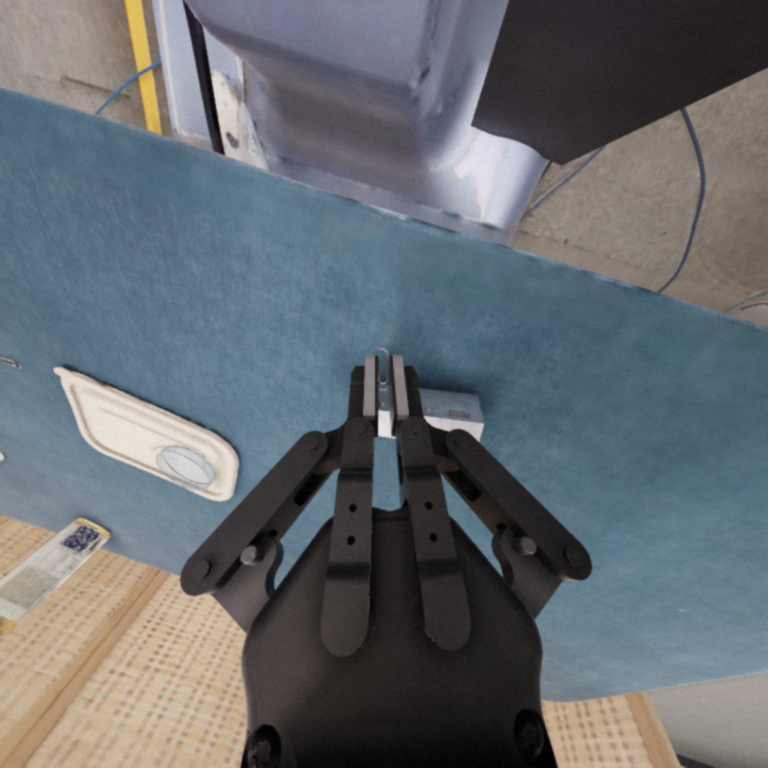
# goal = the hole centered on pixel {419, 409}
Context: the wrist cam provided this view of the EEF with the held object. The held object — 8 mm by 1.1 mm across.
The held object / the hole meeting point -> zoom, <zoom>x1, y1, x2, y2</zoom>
<zoom>310, 320, 450, 460</zoom>
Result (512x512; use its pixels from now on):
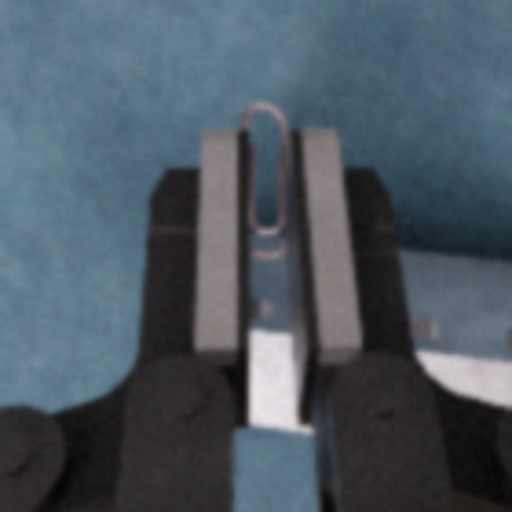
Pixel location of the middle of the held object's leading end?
(265, 257)
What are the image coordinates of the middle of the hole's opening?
(398, 325)
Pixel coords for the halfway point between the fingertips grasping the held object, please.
(269, 206)
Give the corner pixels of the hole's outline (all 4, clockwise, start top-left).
(362, 310), (438, 319), (437, 341), (358, 332)
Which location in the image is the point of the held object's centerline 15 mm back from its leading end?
(266, 180)
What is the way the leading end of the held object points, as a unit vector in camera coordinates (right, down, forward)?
[-0.01, 0.81, 0.59]
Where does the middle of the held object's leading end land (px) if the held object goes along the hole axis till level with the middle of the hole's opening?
(264, 328)
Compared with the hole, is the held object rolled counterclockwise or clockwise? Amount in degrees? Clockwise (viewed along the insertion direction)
Unclear from this view: probably between 17.0 degrees clockwise and 13.0 degrees counterclockwise. A closer look or another angle would help.
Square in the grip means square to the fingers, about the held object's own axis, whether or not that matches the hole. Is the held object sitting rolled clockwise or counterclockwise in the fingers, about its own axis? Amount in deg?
Can't tell exactly from this view: probably between 39.0 degrees clockwise and 8.0 degrees clockwise. A closer look or another angle would help.
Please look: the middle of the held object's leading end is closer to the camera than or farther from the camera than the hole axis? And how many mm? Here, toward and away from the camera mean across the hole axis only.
3.3 mm closer
